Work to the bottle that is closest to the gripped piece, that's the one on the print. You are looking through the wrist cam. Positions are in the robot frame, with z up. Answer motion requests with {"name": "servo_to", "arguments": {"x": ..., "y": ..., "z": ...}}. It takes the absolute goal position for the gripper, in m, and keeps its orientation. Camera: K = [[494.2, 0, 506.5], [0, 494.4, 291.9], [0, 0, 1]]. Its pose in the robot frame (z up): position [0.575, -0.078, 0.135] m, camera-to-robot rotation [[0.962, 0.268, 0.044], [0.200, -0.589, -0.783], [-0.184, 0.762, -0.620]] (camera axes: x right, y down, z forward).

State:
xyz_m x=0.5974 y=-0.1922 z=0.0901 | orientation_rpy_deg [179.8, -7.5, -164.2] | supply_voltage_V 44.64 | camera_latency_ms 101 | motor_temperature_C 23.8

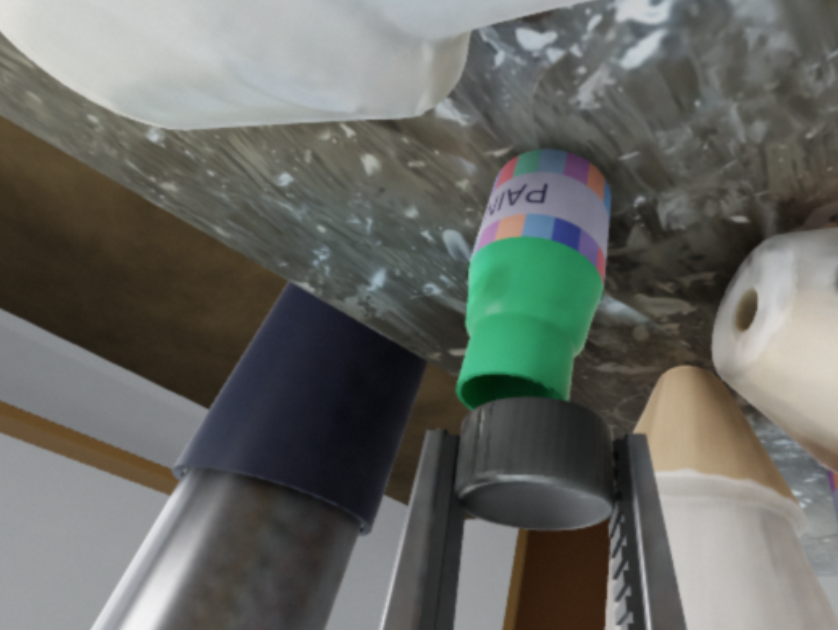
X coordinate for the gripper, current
0.5974 m

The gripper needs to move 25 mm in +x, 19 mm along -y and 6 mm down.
{"name": "servo_to", "arguments": {"x": 0.6224, "y": -0.2112, "z": 0.0841}}
